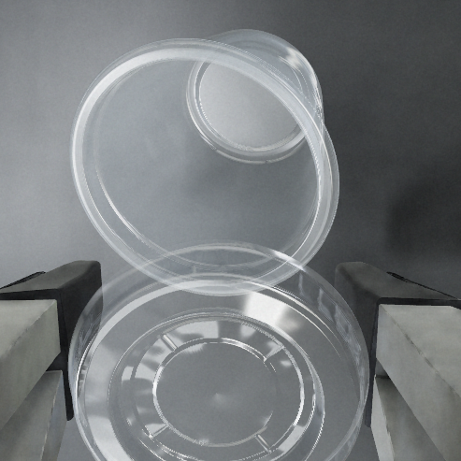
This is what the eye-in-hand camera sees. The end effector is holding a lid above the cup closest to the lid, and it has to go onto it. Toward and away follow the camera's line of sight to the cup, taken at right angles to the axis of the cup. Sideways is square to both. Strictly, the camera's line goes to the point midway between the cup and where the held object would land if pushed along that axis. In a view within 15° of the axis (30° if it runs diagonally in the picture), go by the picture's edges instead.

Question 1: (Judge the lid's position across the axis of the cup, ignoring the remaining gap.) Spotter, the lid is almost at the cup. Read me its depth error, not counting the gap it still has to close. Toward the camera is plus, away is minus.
-25.1 mm

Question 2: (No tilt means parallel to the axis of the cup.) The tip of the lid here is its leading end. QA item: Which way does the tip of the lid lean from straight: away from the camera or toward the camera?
The tip leans 10.5° away from the camera.

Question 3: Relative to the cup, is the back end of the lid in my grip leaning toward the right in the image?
Yes

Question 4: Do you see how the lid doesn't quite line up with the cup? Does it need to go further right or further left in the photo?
It needs to go further left.
